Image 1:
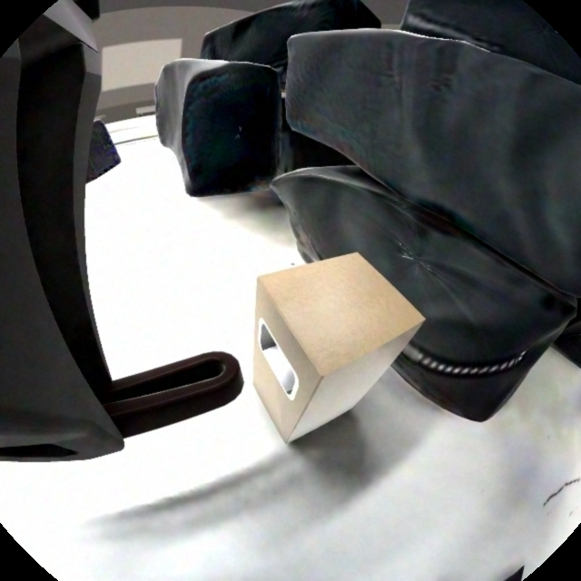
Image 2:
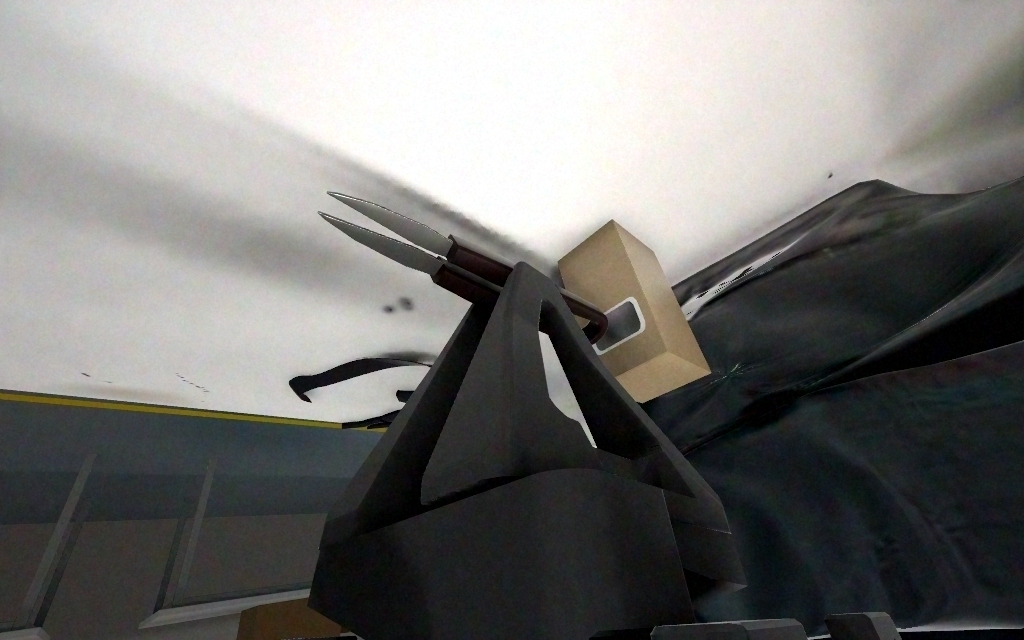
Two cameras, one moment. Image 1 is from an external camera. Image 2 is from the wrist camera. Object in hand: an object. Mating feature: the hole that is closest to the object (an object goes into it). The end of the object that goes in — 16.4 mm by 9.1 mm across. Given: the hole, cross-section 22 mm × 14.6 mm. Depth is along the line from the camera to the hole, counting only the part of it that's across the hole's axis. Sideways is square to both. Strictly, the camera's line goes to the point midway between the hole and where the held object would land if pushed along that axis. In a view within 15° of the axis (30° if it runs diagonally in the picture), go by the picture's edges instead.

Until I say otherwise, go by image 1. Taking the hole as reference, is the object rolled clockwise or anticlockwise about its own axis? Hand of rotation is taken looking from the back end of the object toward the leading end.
Anticlockwise
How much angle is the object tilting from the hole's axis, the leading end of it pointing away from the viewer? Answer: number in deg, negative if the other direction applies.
-0.9
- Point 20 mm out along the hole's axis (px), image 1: (215, 381)
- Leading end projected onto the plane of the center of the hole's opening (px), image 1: (279, 353)
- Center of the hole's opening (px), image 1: (275, 359)
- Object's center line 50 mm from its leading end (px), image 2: (504, 287)
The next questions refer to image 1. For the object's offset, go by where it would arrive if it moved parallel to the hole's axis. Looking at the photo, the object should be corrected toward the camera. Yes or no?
No
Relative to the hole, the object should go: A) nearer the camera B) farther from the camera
B
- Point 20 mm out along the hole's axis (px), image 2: (585, 312)
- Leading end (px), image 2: (598, 331)
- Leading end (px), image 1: (240, 368)
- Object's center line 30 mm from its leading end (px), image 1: (140, 402)
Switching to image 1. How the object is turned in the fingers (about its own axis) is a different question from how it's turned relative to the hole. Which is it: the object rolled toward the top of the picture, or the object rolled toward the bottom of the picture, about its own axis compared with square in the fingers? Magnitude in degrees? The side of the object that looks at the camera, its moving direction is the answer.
Up, 23.9°
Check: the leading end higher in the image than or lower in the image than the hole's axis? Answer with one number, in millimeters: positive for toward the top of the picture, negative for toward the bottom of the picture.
1.3
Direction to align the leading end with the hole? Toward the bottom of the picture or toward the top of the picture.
Down
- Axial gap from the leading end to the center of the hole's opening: 12.4 mm
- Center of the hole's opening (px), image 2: (614, 326)
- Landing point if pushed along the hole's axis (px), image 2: (615, 339)
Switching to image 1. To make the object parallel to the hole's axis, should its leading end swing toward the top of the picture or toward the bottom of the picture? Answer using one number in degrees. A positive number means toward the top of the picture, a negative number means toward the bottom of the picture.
-0.6
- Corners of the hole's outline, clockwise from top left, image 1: (262, 320), (296, 377), (289, 397), (260, 345)
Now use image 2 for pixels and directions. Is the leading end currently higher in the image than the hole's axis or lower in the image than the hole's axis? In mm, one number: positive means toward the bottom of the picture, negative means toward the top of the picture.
4.8
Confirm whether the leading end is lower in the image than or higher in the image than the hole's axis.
Lower
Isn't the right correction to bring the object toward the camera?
No
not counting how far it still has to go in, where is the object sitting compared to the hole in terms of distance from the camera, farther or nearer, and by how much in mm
nearer, 3.5 mm
